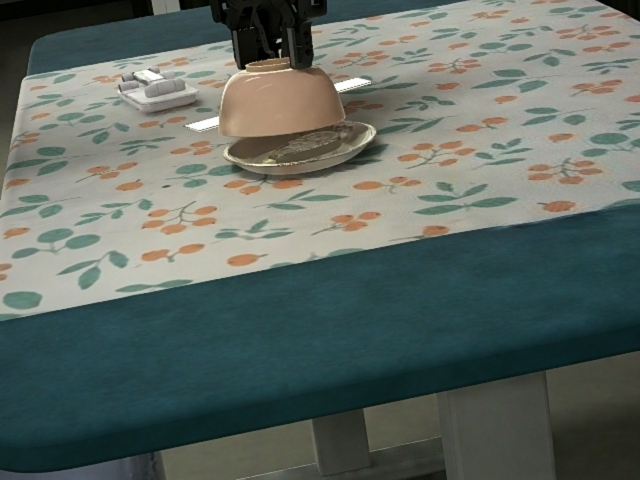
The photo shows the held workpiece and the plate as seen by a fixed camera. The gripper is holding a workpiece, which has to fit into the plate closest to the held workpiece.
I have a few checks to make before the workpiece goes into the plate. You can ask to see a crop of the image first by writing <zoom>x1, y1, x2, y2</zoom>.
<zoom>150, 0, 430, 280</zoom>
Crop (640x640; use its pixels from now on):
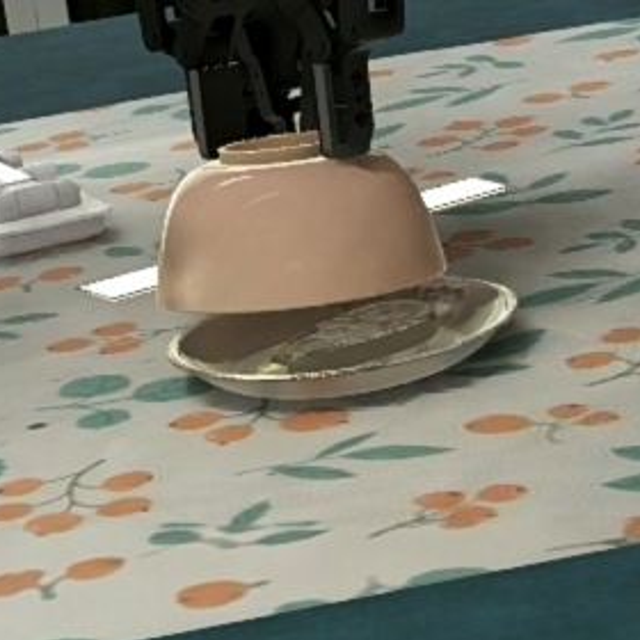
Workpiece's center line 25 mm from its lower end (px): [294, 224]
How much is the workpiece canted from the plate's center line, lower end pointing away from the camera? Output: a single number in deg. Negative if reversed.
-5.7
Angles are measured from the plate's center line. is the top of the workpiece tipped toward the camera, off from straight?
no
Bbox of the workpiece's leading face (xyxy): [156, 258, 446, 314]
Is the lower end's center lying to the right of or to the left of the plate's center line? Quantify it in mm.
14 mm left
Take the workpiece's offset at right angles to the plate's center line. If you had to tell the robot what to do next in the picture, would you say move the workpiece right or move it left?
I'd say move it right.
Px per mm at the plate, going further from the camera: 0.6
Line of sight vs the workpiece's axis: 81.5 degrees
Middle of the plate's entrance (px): [342, 323]
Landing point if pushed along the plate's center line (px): [306, 313]
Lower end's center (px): [301, 285]
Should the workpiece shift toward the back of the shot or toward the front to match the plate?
Toward the front
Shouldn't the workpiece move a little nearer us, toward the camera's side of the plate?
Yes
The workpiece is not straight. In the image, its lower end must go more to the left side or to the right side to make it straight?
right
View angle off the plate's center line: 75.1 degrees
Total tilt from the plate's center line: 5.9 degrees
